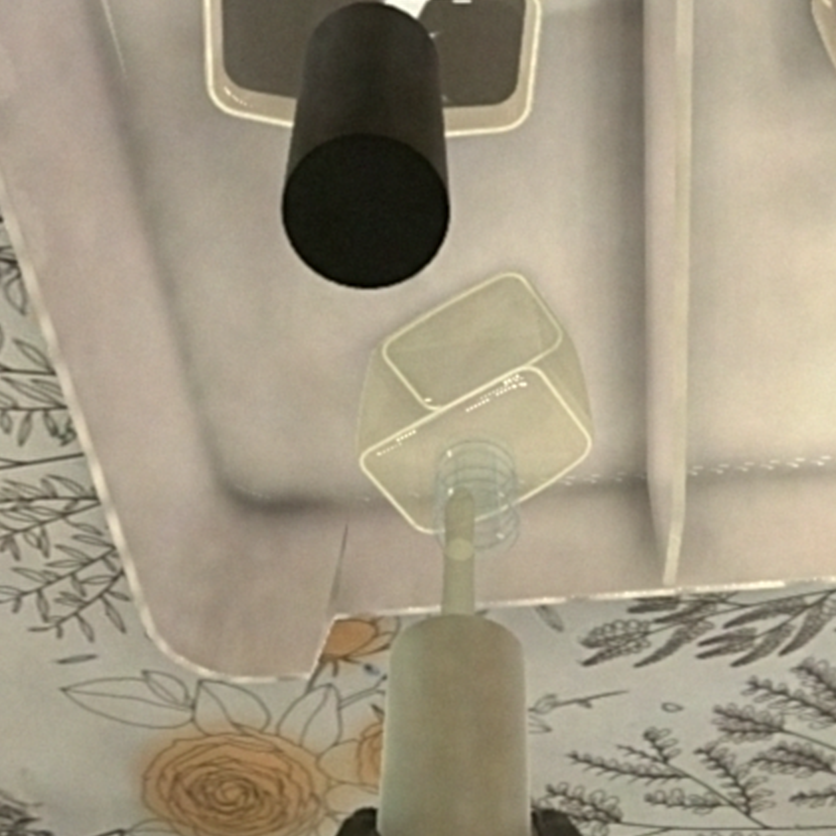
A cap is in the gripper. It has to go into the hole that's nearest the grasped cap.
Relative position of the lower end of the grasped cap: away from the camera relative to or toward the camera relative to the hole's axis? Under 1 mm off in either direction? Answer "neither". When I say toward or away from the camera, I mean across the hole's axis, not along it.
toward

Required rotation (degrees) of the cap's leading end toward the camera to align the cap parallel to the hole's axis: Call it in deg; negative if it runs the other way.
-4.3

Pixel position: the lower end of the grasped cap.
[460, 492]

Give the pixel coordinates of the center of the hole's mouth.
[477, 533]

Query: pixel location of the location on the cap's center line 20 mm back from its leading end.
[458, 611]

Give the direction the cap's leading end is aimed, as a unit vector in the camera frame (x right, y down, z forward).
[0.01, -0.69, 0.73]

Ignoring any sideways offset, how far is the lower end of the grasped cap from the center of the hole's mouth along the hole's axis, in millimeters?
0.5 mm

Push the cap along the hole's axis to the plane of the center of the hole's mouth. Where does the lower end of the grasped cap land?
[460, 490]
